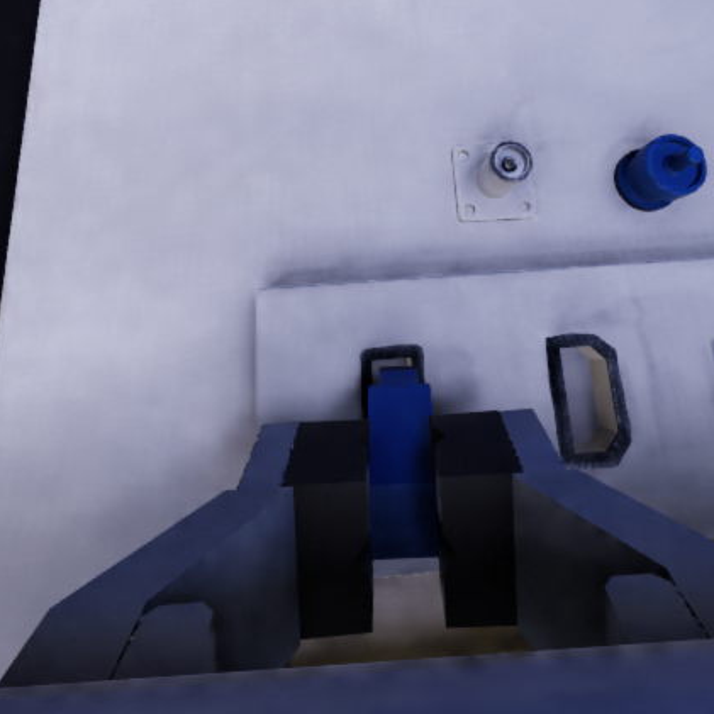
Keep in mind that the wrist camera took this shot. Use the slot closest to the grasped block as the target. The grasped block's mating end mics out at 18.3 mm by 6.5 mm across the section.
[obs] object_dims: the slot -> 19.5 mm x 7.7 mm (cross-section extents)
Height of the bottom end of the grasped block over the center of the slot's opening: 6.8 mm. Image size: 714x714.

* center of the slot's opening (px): (395, 415)
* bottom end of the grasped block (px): (399, 419)
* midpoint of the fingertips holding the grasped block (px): (400, 459)
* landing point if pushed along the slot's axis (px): (396, 414)
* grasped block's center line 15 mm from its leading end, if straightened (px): (407, 432)
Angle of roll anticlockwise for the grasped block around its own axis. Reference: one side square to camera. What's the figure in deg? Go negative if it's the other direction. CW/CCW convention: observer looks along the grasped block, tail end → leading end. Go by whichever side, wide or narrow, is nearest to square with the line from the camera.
-1
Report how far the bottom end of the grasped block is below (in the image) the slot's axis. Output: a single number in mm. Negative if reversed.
-0.2
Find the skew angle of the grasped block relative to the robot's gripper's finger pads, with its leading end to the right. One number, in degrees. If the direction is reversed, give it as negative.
1
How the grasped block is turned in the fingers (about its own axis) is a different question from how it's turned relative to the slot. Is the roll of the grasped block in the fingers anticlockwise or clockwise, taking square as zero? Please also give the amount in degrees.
1 degree clockwise
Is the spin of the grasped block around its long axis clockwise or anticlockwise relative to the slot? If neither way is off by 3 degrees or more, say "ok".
ok
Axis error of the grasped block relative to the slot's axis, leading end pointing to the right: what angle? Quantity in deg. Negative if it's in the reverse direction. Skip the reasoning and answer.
3
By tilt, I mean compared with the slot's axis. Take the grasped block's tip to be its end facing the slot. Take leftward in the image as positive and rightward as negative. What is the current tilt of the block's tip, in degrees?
-3°
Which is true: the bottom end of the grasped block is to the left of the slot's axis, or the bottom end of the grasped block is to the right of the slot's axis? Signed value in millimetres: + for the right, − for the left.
0.2
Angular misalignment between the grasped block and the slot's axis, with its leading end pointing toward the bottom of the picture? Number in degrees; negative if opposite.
-19
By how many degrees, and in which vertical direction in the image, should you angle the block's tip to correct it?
19° down
